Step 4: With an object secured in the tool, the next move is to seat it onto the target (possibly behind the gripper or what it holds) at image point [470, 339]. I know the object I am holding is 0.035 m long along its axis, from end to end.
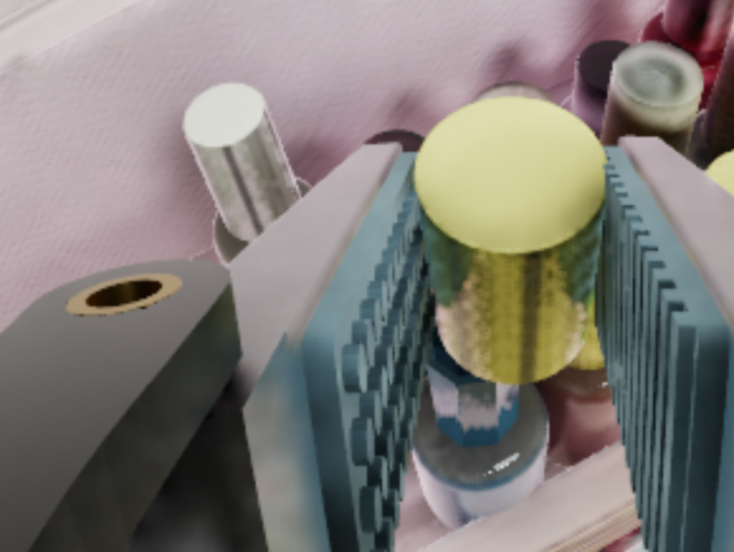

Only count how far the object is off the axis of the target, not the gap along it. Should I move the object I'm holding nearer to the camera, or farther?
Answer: I should move it farther.
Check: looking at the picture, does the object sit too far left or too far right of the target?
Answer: Too far right
